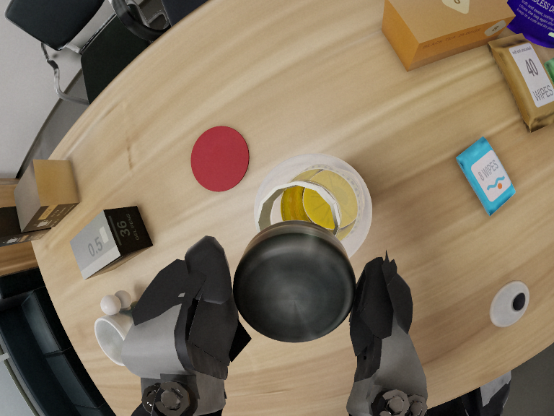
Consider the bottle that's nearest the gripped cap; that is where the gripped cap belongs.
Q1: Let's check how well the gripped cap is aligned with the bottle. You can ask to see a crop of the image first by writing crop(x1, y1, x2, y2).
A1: crop(140, 100, 380, 340)
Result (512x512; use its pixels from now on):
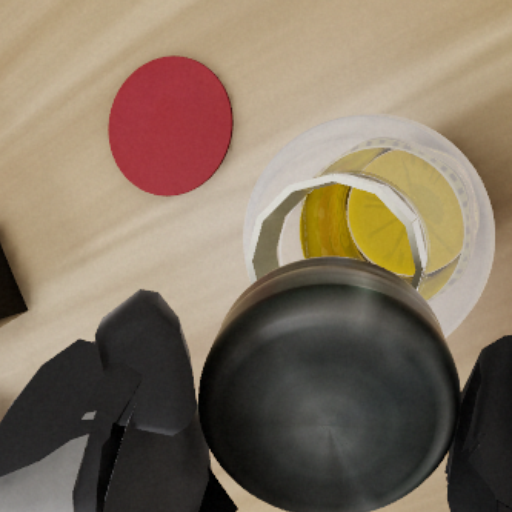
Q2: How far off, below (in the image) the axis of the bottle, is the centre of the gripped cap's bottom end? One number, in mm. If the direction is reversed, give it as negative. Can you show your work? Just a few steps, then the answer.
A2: Leading end at (330, 367), bottle at (331, 265)
Gap along the axis ≈ 13.4 mm
Pushed straight on, it lands at (344, 346)
Its miss has a component of 80.8 px toward the bottom of the picture
Scale that way ≈ 4.93 px/mm
Offset = 80.8 / 4.93 = 16.4 mm
Answer: 16.4
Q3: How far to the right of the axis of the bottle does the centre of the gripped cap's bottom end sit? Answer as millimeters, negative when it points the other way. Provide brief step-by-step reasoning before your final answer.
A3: Leading end at (330, 367), bottle at (331, 265)
Gap along the axis ≈ 13.4 mm
Pushed straight on, it lands at (344, 346)
Its miss has a component of 14.9 px to the right
Scale that way ≈ 4.97 px/mm
Offset = 14.9 / 4.97 = 3.0 mm
Answer: 3.0
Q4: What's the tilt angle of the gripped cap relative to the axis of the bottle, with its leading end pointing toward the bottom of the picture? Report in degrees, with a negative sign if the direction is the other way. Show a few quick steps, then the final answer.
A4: Leading end at (330, 367)
10 mm back along its center line: (329, 394)
If it were straight, that would be at (317, 386)
The difference has a component of 7.5 px toward the bottom of the picture
At about 5.7 px/mm, that's 7.5 / 5.7 = 1.3 mm
Its back end leans asin(1.3 / 10) = 7° that way, so its leading end points toward the top of the picture
Answer: -7
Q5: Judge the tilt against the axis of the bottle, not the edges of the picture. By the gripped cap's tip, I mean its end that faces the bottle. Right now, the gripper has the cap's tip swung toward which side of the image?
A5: Left
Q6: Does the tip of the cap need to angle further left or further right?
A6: Further right
